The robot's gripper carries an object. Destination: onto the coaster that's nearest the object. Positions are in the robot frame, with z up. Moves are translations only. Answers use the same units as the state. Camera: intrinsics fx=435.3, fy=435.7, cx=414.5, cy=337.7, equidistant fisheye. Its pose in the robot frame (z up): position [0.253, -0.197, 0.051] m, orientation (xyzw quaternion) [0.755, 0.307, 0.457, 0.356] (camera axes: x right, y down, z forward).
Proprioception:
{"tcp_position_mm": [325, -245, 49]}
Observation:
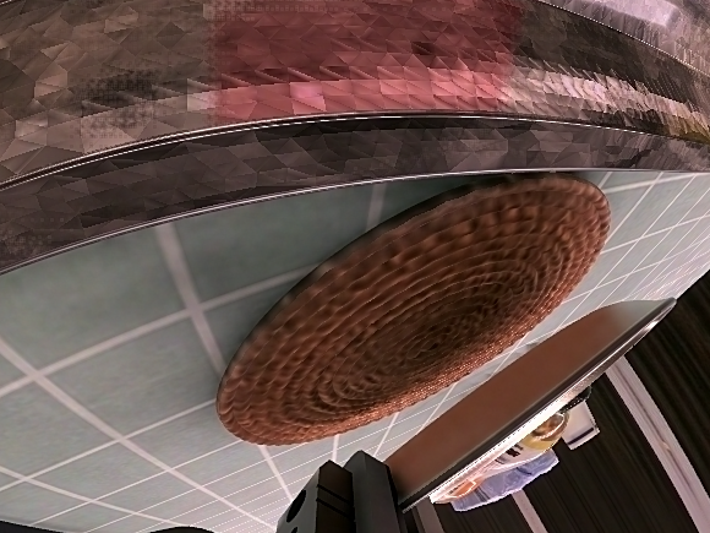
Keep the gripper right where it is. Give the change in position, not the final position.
[0, 0, 0]
